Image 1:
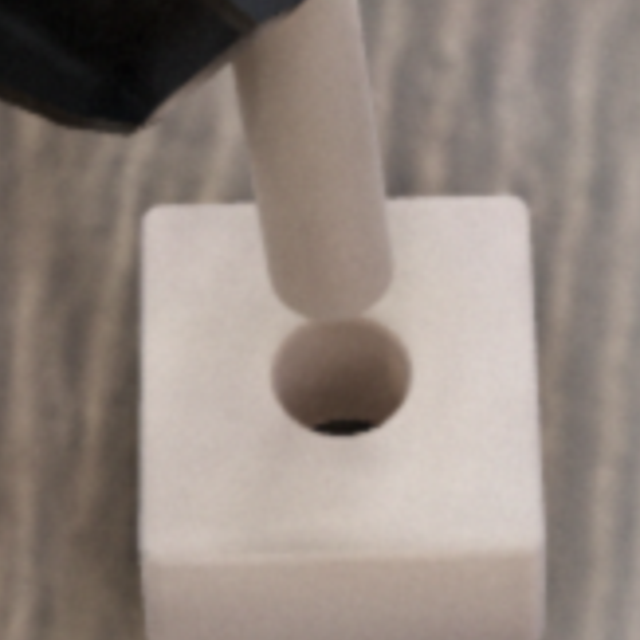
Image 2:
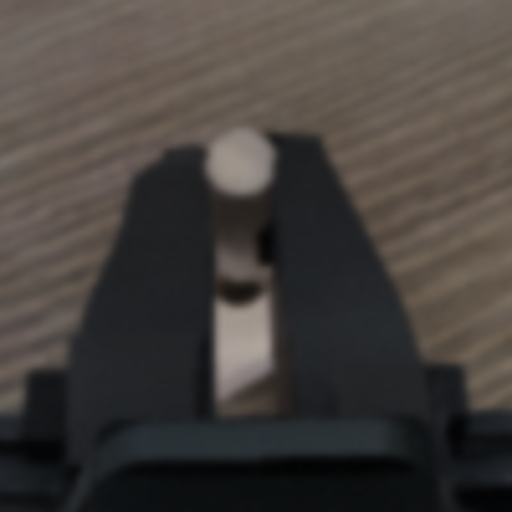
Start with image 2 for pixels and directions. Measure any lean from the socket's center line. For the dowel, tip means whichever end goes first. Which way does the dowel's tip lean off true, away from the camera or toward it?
Away

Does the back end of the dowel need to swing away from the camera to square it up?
Yes
